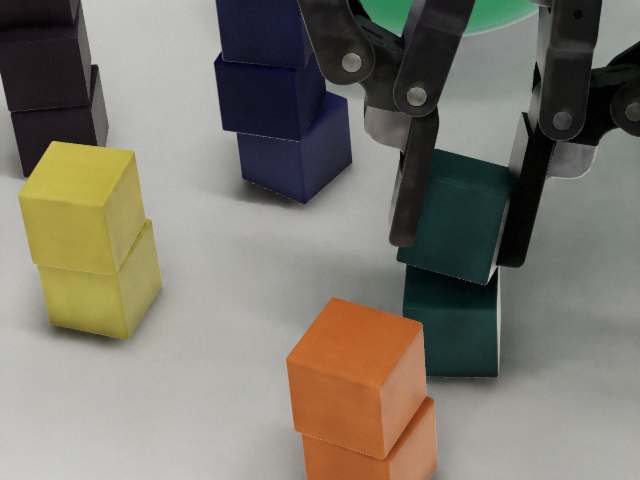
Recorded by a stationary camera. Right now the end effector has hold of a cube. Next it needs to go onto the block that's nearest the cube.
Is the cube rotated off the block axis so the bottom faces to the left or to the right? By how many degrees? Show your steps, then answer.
Bottom at [450, 258]
20 mm back along its center line: [465, 190]
If it were straight, that would be at [448, 201]
The difference has a component of 17.9 px to the right
At about 3.76 px/mm, that's 17.9 / 3.76 = 4.8 mm
Its top leans asin(4.8 / 20) = 14° that way, so its bottom points to the left
Answer: 14° left

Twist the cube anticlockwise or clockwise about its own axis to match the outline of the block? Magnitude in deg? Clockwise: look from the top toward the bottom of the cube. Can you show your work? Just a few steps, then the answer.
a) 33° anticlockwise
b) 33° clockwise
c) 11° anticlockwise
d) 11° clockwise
Across its bottom, its midline runs from [405, 246] to [495, 271]
Matched to the block, that would run from [404, 250] to [496, 267]
So it's rolled about 11° clockwise
Answer: c

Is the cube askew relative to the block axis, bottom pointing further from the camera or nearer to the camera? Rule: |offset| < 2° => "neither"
nearer

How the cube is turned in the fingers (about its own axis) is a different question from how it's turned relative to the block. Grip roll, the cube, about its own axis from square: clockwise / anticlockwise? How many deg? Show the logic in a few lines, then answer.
Across its bottom, its midline runs from [405, 246] to [495, 271]
Square in the fingers, that would run from [404, 251] to [496, 266]
So it's rolled about 15° clockwise
Answer: 15° clockwise

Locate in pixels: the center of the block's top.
[451, 278]

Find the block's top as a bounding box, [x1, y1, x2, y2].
[401, 248, 499, 310]

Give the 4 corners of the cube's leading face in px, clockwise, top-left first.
[416, 232], [504, 256], [486, 286], [394, 261]

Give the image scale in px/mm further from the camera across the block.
2.4

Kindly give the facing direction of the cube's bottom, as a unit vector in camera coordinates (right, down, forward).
[-0.18, 0.91, 0.36]

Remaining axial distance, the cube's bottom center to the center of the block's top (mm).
7.1 mm

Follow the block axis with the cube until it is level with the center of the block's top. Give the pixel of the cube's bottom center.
[451, 278]
